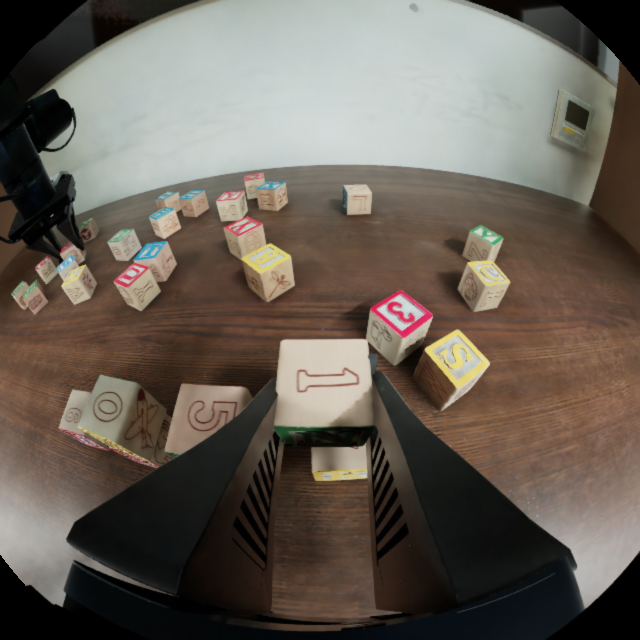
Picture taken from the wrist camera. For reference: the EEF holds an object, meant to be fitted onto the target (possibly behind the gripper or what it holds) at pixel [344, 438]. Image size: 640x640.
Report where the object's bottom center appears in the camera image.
(324, 411)
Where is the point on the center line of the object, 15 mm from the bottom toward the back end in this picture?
(324, 397)
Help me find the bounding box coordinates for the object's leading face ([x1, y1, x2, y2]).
[286, 376, 363, 446]
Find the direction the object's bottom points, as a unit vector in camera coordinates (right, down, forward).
[0.03, 0.61, 0.79]
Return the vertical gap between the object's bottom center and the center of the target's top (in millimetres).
18.7 mm
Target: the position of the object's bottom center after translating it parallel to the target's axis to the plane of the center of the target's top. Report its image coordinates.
(325, 426)
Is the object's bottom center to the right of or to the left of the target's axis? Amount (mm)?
Left, 8.7 mm
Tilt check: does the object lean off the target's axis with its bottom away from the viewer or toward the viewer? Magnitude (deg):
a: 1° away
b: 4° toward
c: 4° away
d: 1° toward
c
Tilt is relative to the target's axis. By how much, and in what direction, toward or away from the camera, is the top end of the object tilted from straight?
4° toward the camera
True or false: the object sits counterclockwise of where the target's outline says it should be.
False.
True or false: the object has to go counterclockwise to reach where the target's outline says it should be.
True.
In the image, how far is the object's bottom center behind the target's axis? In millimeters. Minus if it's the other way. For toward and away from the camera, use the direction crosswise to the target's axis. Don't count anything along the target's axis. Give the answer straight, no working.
5.8
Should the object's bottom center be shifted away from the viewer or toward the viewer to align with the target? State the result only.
Toward
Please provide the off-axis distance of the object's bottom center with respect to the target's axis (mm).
10.5 mm
